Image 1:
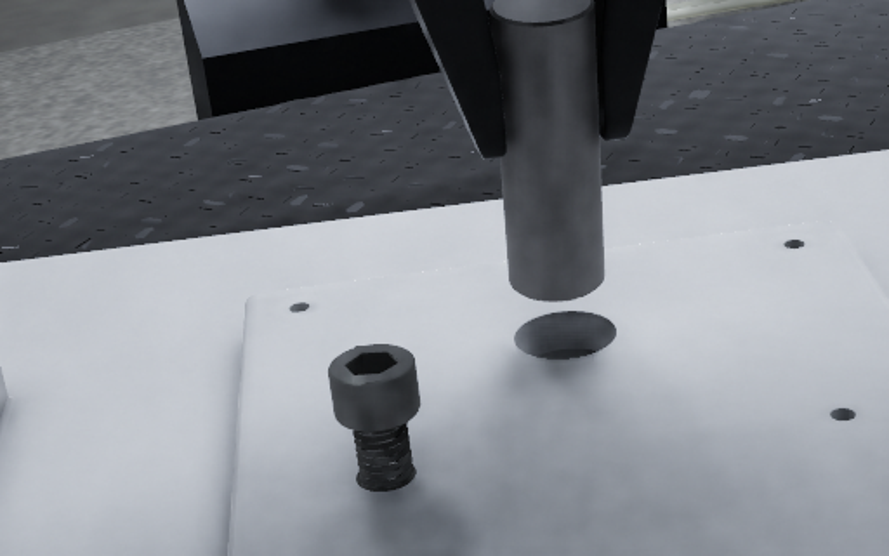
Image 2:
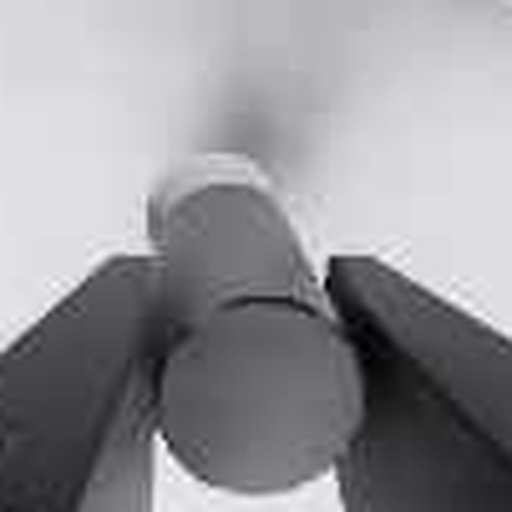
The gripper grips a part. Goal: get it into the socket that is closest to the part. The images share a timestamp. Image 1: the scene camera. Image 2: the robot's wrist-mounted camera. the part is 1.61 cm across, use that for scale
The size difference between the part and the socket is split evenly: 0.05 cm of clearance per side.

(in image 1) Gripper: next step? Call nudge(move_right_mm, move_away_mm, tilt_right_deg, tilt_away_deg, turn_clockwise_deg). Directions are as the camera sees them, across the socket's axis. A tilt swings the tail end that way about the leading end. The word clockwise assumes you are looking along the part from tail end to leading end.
nudge(0.5, -0.3, -2, 5, 0)
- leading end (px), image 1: [556, 278]
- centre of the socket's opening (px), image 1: [565, 334]
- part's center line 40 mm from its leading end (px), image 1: [544, 58]
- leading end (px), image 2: [225, 250]
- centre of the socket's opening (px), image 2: [215, 220]
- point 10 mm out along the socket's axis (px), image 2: [221, 246]
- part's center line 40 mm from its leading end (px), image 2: [251, 362]
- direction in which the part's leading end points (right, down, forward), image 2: [-0.04, -0.18, 0.98]
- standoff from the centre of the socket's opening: 10.4 mm
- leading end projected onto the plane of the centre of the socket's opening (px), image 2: [219, 224]
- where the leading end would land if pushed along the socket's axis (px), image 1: [561, 333]
